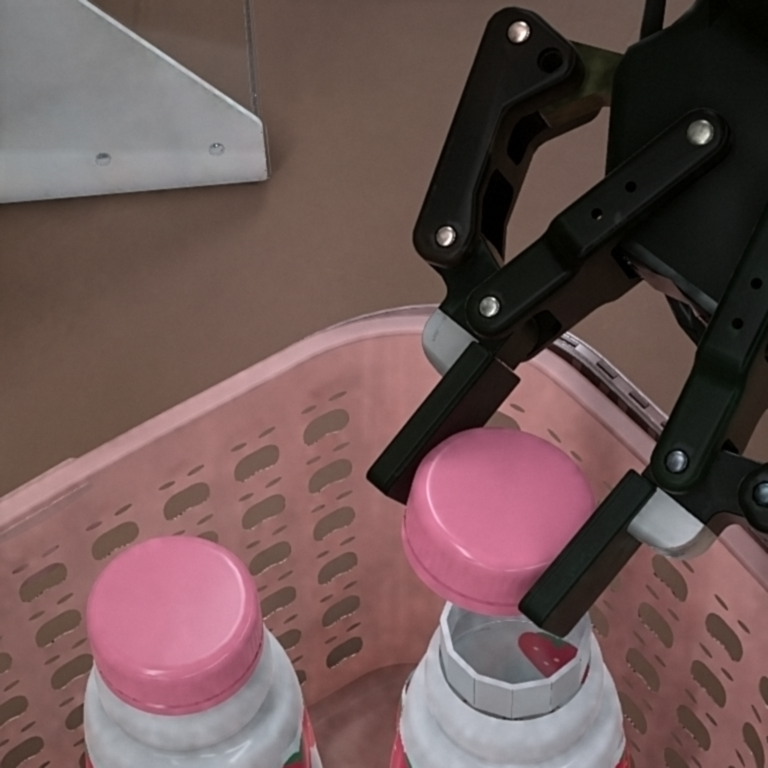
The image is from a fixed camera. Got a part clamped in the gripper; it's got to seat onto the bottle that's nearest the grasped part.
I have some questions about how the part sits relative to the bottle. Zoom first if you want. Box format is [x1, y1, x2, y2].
[300, 400, 660, 760]
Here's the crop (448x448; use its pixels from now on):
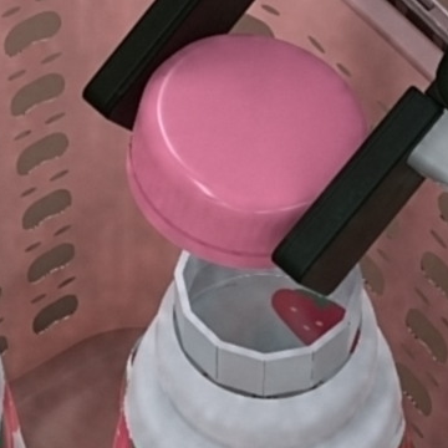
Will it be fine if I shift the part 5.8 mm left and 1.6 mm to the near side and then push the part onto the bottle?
No. That move goes the wrong way. Swing the part's upper end 9° left and 5° to the near side, pivoting on its lower end. Shift the part 5.8 mm right and 1.6 mm to the near side. Then slide it straight on.
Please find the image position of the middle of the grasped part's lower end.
(240, 174)
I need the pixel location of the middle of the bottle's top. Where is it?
(269, 277)
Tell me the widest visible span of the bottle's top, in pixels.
188 px
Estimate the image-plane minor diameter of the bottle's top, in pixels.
160 px
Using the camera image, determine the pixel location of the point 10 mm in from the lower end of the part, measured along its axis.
(250, 139)
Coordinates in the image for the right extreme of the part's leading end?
(353, 190)
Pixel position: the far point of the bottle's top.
(271, 197)
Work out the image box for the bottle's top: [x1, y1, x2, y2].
[175, 198, 363, 359]
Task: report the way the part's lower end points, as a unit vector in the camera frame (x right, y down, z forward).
[-0.14, 0.65, 0.74]
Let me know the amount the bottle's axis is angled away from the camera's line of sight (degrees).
31°
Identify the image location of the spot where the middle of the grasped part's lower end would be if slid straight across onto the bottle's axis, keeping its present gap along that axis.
(273, 183)
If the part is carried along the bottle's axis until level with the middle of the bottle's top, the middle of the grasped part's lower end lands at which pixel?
(237, 268)
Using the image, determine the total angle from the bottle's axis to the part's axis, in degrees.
11°
